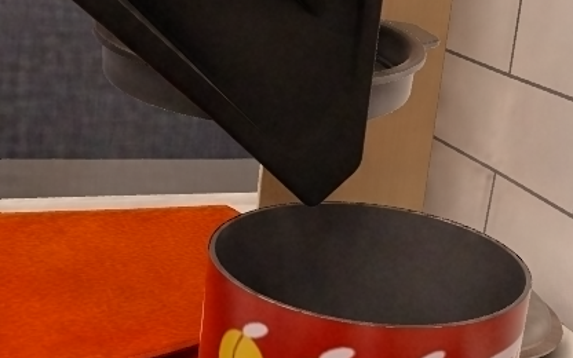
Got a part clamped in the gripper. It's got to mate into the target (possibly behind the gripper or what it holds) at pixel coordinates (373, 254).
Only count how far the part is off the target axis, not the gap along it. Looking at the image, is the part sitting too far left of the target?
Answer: Yes
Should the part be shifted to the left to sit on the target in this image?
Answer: No
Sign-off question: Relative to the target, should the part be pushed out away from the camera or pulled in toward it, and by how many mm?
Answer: In toward the camera, 11.7 mm
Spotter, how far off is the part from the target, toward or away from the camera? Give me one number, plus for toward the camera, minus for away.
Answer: -11.7 mm
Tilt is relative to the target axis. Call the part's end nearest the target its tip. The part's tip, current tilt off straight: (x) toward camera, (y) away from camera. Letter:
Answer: y
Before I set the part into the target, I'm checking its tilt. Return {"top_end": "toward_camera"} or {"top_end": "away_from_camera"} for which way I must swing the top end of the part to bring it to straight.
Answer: {"top_end": "away_from_camera"}
